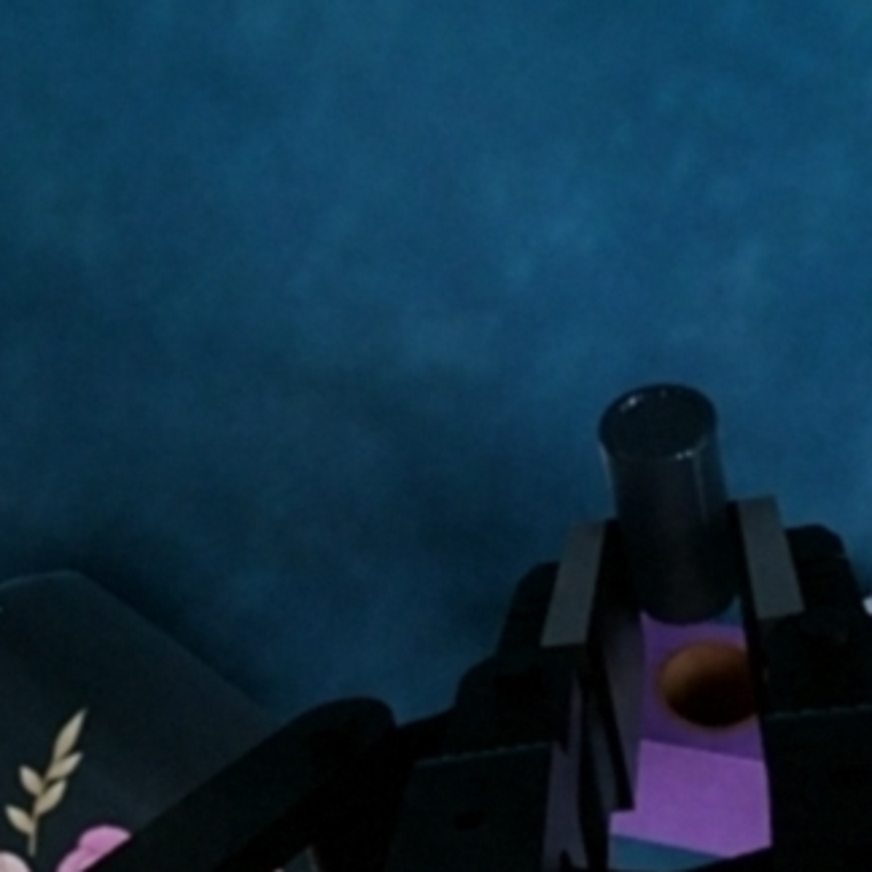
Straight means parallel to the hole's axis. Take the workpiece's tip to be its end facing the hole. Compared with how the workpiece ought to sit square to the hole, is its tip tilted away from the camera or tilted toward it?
Away from the camera

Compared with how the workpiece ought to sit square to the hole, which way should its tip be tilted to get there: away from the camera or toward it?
Toward it

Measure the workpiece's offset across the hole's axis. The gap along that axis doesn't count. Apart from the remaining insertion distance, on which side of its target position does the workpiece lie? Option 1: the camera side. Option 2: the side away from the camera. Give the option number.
2

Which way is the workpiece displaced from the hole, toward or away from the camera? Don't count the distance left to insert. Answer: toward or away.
away

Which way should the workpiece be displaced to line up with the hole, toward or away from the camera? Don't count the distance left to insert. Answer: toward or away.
toward

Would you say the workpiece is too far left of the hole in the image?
Yes

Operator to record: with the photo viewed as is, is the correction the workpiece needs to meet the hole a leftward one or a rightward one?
Rightward

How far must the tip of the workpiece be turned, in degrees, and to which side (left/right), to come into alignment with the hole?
6 degrees, left

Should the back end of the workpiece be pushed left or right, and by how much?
Right, 6°
